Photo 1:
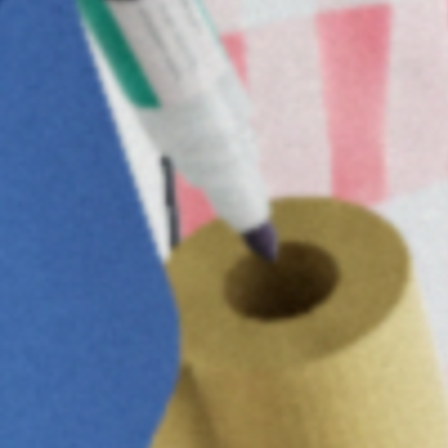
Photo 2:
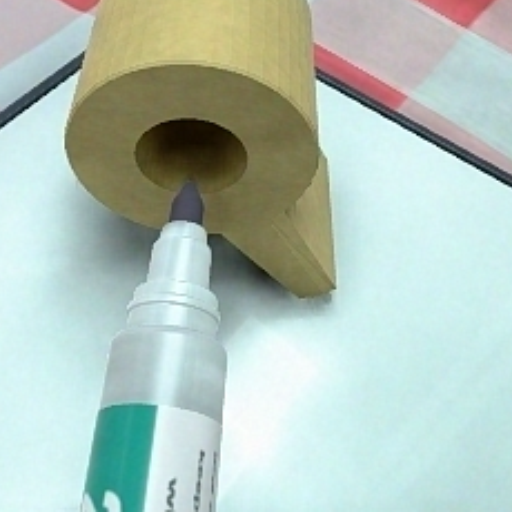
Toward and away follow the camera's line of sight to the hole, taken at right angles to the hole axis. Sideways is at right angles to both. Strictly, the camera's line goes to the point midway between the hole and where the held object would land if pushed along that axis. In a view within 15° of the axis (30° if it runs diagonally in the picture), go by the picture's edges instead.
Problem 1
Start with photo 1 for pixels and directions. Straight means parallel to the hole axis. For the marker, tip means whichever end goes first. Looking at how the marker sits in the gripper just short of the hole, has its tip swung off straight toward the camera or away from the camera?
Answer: Its tip has swung 5° toward the camera.

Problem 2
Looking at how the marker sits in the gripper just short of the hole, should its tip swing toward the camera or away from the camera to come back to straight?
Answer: Its tip should swing 5° away from the camera.

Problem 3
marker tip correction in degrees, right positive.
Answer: -8

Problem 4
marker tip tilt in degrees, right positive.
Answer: 8

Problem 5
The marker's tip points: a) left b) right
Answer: b
